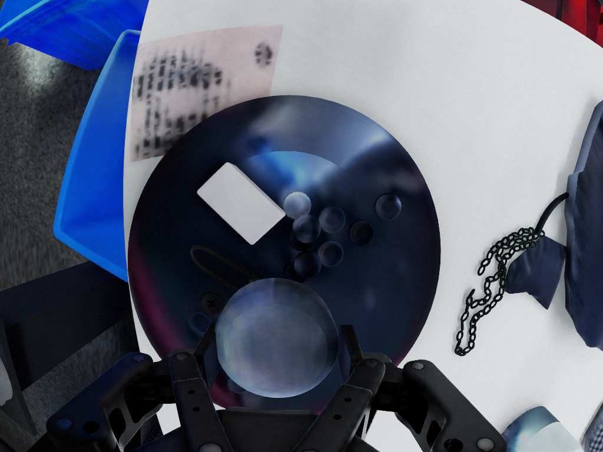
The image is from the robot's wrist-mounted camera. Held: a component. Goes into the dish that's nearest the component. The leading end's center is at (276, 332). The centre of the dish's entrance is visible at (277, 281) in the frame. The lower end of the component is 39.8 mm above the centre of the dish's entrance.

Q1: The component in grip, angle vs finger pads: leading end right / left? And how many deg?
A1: Left, 0.6°
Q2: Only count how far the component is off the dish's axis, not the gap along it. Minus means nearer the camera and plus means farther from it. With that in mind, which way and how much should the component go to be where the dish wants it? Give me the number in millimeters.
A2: -17 mm
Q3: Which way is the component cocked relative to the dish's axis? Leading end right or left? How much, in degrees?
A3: Left, 1.3°
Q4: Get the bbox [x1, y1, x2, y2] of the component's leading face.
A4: [220, 277, 333, 378]
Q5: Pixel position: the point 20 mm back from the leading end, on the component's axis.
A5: (274, 348)
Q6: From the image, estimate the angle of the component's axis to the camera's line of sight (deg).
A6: 25.5°
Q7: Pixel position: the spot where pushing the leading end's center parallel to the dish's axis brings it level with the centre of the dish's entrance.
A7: (281, 307)
